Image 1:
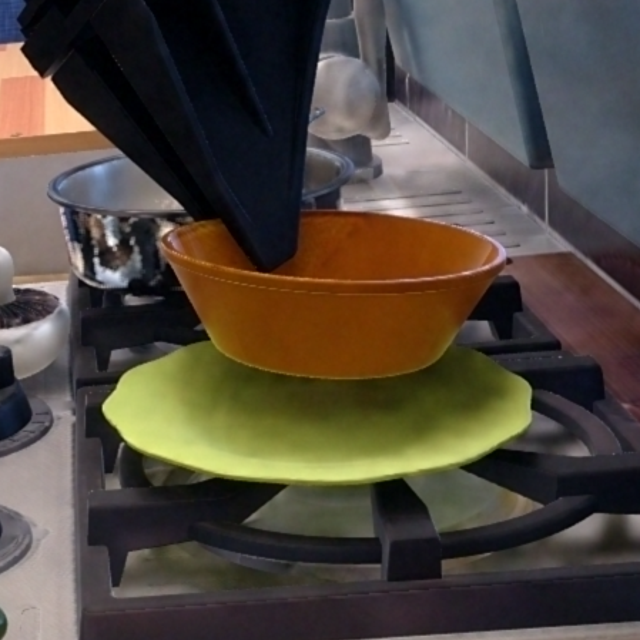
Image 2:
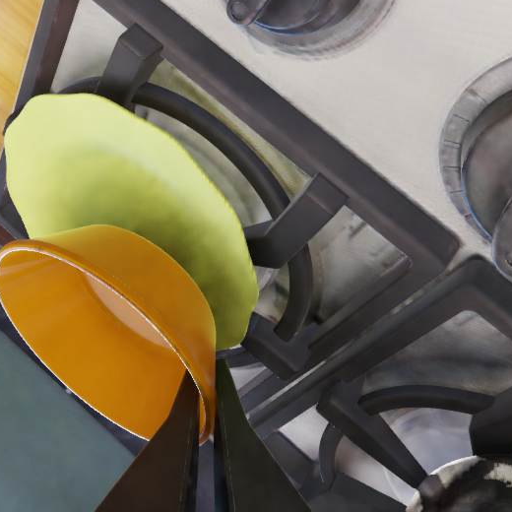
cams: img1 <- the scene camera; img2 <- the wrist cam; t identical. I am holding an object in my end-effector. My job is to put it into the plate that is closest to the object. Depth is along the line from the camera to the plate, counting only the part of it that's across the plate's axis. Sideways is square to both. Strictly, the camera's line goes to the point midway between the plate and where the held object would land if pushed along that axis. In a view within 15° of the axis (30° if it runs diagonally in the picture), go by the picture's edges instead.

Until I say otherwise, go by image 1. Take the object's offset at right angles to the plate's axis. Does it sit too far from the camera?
Yes.
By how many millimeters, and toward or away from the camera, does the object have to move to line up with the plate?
18 mm toward the camera.
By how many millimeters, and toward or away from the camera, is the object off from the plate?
18 mm away from the camera.
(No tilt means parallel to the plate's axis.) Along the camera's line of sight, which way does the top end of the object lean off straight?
Away from the camera
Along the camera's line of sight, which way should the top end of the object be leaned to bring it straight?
Toward the camera
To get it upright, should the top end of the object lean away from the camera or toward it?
toward
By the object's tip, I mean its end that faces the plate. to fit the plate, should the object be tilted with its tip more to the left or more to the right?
right
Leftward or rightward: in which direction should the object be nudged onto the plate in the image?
Rightward
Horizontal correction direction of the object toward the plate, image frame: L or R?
R
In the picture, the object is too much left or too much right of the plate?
Too much left
